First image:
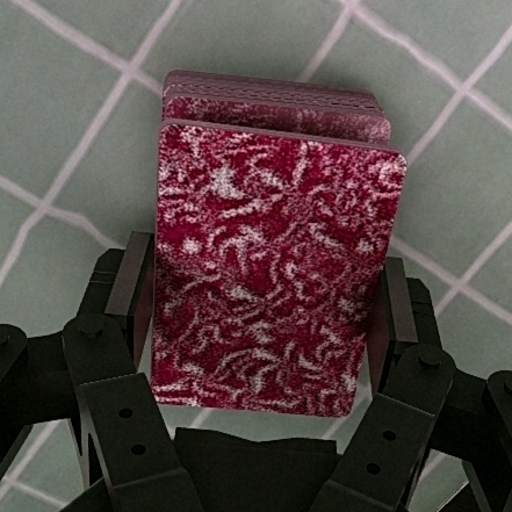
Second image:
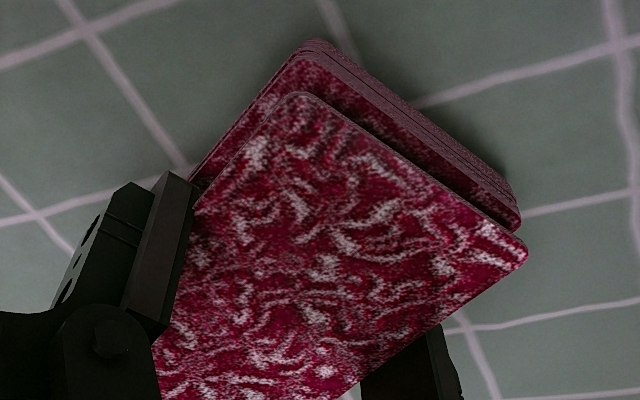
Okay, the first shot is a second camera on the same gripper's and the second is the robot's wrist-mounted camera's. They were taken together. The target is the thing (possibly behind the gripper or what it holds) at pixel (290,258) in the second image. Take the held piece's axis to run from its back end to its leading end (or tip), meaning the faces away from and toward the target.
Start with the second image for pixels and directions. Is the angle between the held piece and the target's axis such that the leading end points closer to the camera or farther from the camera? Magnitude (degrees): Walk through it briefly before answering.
If it were straight, the held piece would be seen about 52° from end-on
It's seen about 47° from end-on
Its back end leans 52 - 47 = 5° closer to the camera, so its leading end points farther from the camera
Final answer: Farther, 5 degrees
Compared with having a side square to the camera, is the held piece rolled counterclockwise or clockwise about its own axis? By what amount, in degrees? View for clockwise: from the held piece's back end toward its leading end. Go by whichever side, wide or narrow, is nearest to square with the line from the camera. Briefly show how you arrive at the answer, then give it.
Across its leading end, its midline runs from [160, 243] to [384, 356]
Square to the camera, that would run from [143, 302] to [417, 307]
So it's rolled about 35° clockwise
Final answer: Clockwise, 35 degrees
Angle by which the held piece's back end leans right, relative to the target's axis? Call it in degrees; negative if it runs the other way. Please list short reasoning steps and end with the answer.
Leading end at [281, 304]
10 mm back along its center line: [280, 342]
If it were straight, that would be at [274, 344]
The difference has a component of 5.9 px right
At about 5.01 px/mm, that's 5.9 / 5.01 = 1.2 mm
Its back end leans asin(1.2 / 10) = 7° that way, so its leading end points left
Final answer: 7
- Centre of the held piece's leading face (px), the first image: [265, 280]
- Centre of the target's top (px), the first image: [264, 257]
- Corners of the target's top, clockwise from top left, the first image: [164, 92], [394, 114], [346, 393], [151, 383]
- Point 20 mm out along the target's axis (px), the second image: [276, 329]
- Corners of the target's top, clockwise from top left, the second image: [302, 47], [532, 219], [283, 383], [96, 289]
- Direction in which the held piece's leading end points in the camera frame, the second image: [-0.03, -0.61, 0.79]
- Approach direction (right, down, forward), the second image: [0.10, -0.66, 0.74]
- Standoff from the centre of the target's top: 13.4 mm
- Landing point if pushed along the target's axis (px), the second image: [290, 258]
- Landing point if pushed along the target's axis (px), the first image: [264, 257]
